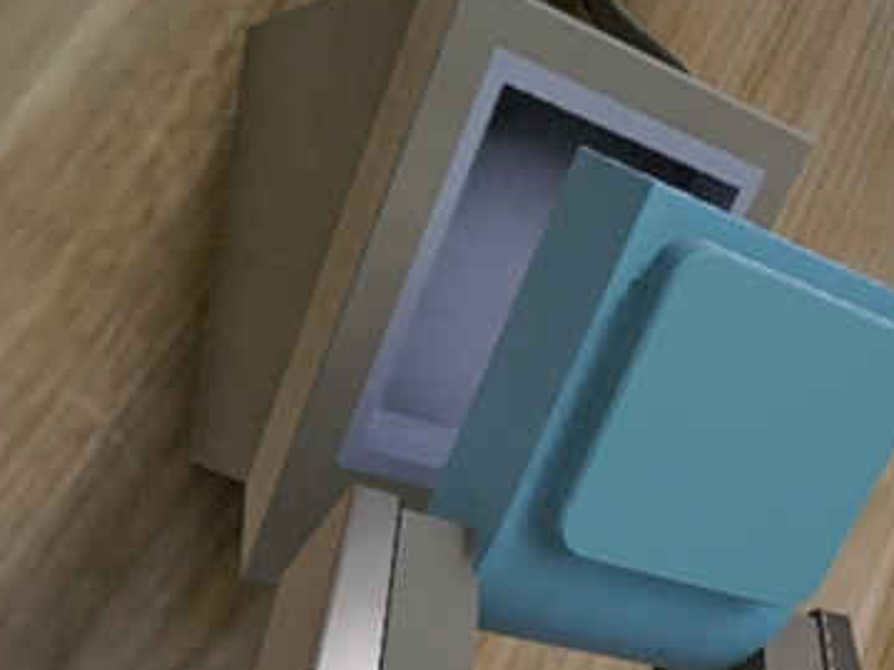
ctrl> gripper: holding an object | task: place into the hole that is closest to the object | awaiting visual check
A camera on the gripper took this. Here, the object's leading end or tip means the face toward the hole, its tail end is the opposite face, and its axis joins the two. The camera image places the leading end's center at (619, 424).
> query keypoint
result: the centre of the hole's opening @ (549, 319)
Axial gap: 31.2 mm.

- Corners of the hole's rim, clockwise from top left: (503, 81), (741, 189), (585, 506), (359, 447)
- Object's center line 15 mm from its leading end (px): (673, 487)
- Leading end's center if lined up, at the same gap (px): (618, 427)
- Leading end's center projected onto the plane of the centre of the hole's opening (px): (550, 316)
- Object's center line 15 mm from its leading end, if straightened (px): (667, 498)
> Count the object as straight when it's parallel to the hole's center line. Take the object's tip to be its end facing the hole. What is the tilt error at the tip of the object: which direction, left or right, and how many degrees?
Left, 2°
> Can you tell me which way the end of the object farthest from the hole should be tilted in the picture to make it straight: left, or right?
Left
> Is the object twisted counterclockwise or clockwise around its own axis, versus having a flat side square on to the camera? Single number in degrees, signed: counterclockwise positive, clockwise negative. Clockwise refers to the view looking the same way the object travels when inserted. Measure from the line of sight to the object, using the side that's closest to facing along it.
28
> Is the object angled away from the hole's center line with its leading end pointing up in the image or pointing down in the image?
Down
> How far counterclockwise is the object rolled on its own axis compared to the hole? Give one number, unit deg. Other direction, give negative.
-1
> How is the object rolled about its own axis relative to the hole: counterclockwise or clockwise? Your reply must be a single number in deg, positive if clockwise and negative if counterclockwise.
1
